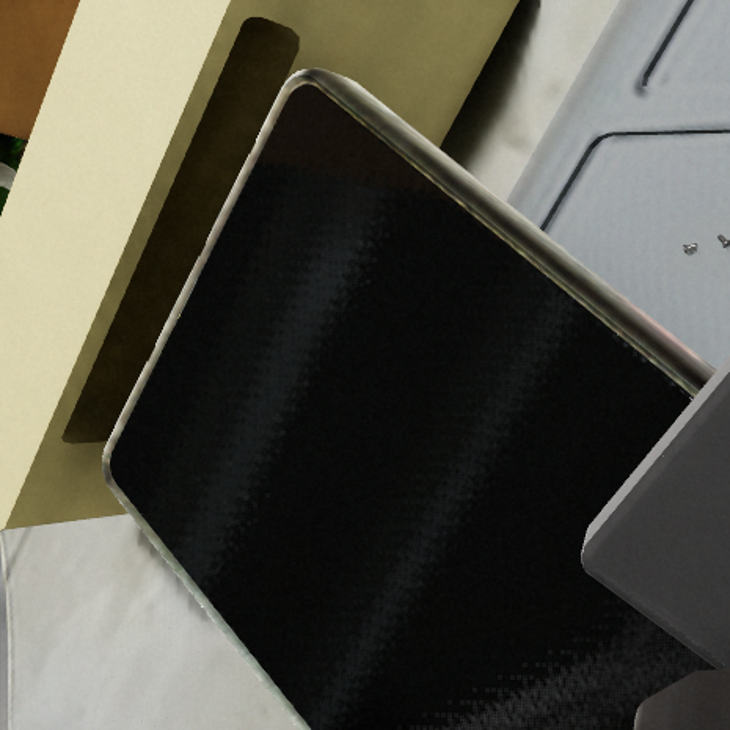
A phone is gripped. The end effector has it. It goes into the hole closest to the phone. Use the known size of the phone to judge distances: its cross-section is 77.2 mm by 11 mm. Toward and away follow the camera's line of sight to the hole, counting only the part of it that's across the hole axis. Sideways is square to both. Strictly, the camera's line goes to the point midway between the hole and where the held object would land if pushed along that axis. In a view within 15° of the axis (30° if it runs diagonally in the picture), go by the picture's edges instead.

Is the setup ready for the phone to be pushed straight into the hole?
Yes. It's lined up and straight, so slide it straight in.
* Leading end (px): [206, 281]
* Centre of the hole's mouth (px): [174, 252]
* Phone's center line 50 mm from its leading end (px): [407, 488]
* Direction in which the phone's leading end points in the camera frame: [-0.64, -0.64, 0.43]
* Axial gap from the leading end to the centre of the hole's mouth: 9 mm
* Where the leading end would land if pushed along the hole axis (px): [175, 251]
